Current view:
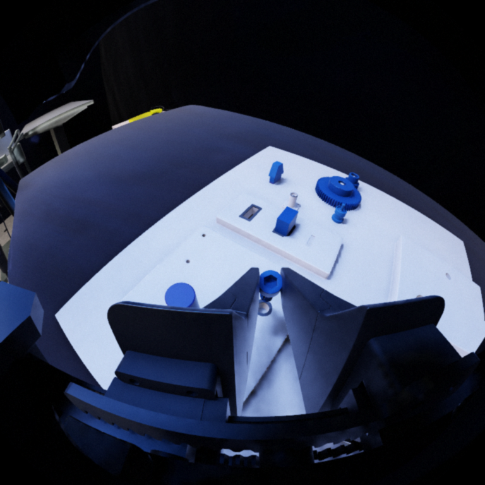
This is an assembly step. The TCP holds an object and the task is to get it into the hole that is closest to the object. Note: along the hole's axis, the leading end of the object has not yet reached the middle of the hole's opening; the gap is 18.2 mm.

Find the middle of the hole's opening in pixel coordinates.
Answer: [263, 307]
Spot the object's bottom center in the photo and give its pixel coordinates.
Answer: [266, 295]
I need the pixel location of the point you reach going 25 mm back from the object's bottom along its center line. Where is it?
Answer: [270, 283]
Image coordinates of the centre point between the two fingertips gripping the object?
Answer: [267, 276]
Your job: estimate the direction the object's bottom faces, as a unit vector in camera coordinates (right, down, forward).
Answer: [0.03, 0.48, 0.88]
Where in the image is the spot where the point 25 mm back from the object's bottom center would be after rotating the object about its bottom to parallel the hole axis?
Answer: [273, 273]
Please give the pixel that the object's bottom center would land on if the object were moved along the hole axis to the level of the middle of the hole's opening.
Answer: [262, 307]
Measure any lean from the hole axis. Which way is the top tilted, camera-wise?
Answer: Toward the camera.
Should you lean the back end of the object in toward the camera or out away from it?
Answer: away
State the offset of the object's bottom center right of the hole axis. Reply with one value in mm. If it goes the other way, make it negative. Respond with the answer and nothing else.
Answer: -0.2
